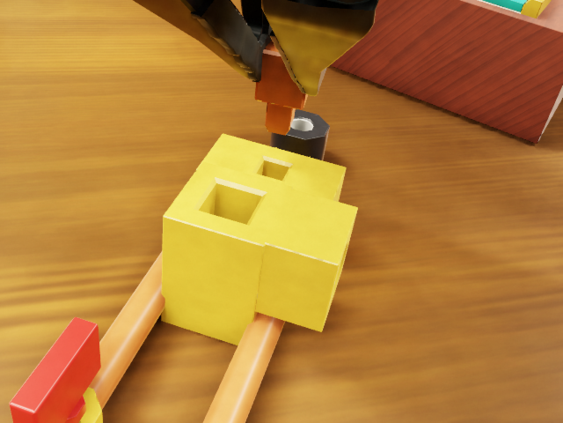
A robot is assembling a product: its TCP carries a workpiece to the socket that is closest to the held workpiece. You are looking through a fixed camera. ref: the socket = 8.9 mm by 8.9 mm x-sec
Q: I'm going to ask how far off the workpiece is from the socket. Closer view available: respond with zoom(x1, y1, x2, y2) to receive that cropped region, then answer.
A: zoom(190, 10, 380, 200)
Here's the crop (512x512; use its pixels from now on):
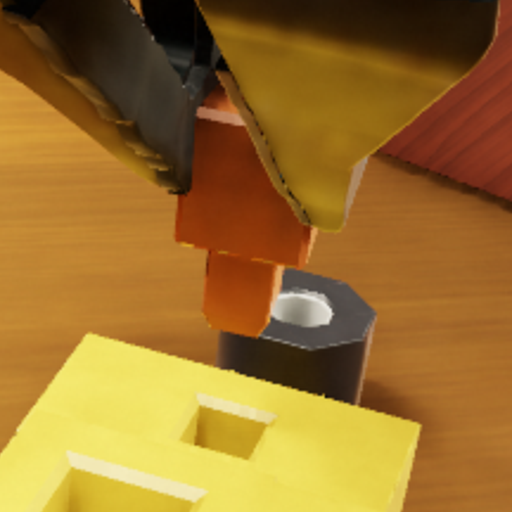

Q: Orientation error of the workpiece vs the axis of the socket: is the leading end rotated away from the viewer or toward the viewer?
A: away

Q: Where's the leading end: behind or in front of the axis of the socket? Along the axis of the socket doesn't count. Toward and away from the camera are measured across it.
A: behind

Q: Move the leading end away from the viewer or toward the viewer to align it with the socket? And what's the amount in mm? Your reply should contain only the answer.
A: 6 mm toward
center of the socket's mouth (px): x=224, y=426
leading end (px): x=238, y=321
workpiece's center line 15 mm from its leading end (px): x=252, y=211
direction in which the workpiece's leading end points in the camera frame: [-0.11, 0.74, 0.66]
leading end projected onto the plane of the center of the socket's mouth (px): x=226, y=400
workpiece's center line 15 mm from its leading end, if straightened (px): x=254, y=208
